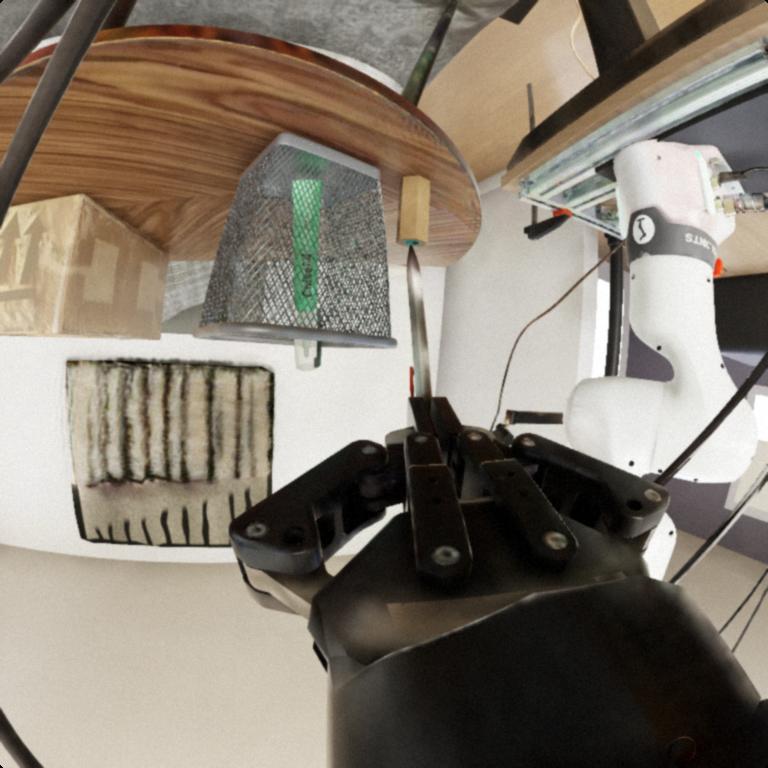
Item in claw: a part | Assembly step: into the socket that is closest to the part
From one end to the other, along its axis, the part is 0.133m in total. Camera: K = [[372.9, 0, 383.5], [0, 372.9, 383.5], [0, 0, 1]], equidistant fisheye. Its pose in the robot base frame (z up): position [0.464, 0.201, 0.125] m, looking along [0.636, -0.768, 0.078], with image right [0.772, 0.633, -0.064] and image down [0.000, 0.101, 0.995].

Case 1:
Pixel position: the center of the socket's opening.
(411, 242)

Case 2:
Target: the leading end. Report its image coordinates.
(410, 245)

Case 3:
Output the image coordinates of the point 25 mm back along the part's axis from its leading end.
(413, 275)

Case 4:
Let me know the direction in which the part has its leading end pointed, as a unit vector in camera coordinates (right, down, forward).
[-0.03, -0.91, 0.41]

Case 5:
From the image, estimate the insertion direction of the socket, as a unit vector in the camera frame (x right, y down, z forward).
[0.06, -0.99, -0.08]

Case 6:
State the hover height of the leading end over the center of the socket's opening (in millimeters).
1.7 mm

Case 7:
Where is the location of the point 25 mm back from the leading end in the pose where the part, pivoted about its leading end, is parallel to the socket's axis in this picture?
(408, 284)

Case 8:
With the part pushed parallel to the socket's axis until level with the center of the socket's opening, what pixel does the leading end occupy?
(411, 242)

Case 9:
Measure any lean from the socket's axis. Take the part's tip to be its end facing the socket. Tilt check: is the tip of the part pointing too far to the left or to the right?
left

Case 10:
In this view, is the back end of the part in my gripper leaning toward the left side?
No

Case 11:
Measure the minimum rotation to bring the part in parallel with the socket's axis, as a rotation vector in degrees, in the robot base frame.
[25, 14, 0]

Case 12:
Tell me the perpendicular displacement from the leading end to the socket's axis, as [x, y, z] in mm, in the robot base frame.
[0.2, 0.4, 0.0]

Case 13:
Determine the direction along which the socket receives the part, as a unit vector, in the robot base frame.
[0.00, 0.00, -1.00]

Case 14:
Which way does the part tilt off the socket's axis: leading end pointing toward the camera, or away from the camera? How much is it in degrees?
Away, 28°
